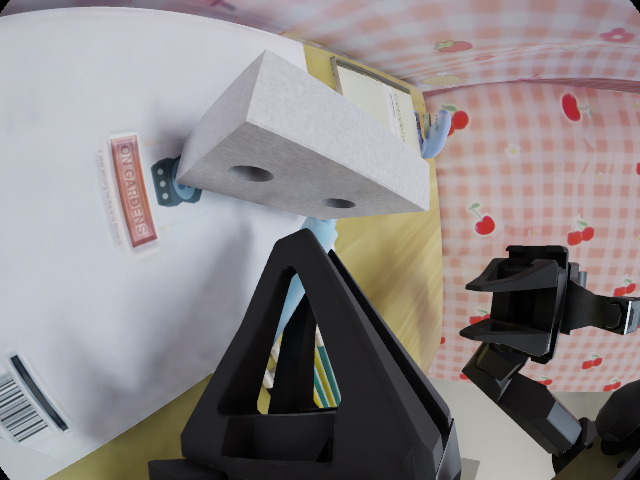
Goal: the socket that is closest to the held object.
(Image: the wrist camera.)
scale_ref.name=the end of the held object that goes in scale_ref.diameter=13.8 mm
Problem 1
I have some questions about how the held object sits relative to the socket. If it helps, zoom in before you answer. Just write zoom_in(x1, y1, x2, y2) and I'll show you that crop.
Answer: zoom_in(250, 150, 370, 270)
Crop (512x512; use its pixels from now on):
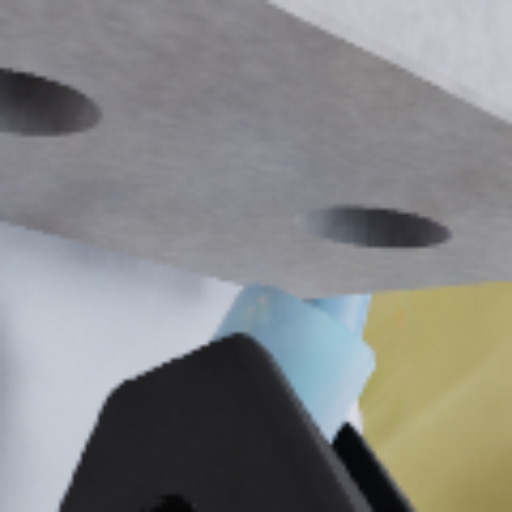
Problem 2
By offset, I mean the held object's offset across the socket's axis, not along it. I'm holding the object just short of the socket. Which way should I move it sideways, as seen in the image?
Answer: Right.
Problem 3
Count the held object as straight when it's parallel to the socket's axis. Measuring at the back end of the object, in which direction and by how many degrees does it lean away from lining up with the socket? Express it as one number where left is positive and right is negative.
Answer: +24°
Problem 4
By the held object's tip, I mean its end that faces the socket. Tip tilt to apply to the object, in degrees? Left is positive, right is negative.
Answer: +24°
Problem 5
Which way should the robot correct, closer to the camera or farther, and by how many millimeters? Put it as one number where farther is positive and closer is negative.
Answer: +4.4 mm
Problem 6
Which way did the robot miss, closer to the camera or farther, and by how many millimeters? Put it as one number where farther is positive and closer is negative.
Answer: -4.4 mm
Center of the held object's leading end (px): [310, 322]
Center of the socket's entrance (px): [372, 228]
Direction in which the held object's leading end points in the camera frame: [0.50, -0.85, 0.16]
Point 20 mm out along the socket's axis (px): [351, 439]
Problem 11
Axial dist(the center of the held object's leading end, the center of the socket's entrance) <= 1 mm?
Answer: No
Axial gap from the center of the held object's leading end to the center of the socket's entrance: 10.3 mm
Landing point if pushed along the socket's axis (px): [322, 211]
